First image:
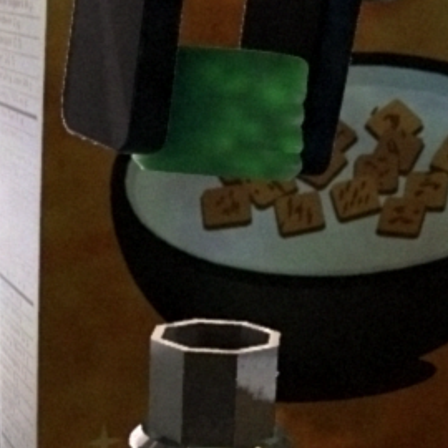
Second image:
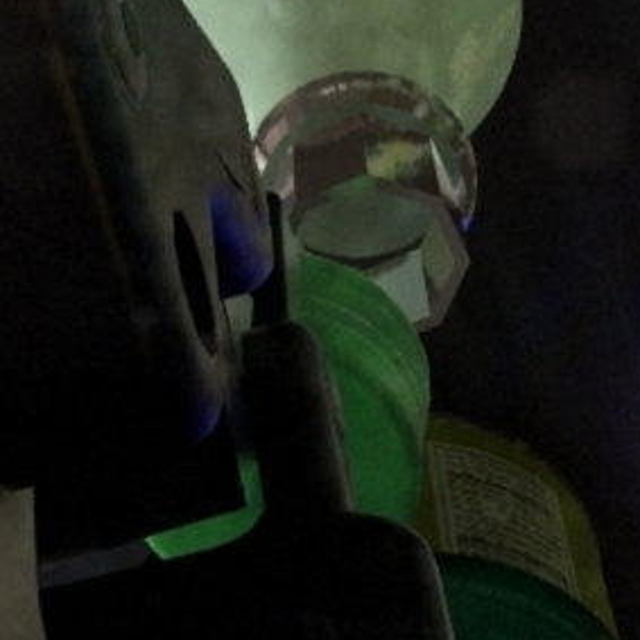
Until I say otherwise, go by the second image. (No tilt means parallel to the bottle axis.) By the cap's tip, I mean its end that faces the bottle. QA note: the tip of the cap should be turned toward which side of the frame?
Left
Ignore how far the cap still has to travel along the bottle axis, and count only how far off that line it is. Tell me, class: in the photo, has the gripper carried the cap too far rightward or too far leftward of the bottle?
It has carried it too far leftward.
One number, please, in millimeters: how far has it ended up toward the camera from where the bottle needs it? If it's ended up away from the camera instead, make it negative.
+2 mm
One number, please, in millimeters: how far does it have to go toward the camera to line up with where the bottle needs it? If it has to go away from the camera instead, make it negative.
-2 mm
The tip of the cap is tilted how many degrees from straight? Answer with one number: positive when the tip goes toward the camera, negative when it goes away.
-4.8°
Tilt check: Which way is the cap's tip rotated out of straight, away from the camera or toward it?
The tip is rotated 4.8° away from the camera.
